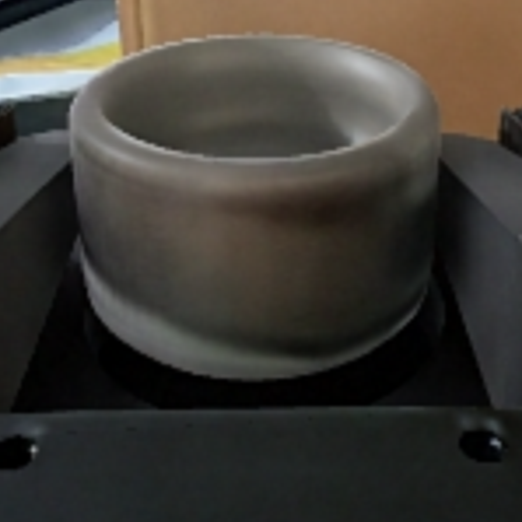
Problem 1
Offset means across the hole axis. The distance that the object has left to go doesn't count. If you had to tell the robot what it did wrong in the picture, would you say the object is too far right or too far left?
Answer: I'd say it's too far left.

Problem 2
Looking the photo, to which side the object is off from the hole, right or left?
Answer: Left

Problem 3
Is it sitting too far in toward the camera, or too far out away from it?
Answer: Too far out away from it

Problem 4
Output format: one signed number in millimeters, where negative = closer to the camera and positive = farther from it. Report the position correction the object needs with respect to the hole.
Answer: -4.9

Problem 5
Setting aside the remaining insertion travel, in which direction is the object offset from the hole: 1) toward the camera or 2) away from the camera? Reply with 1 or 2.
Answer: 2
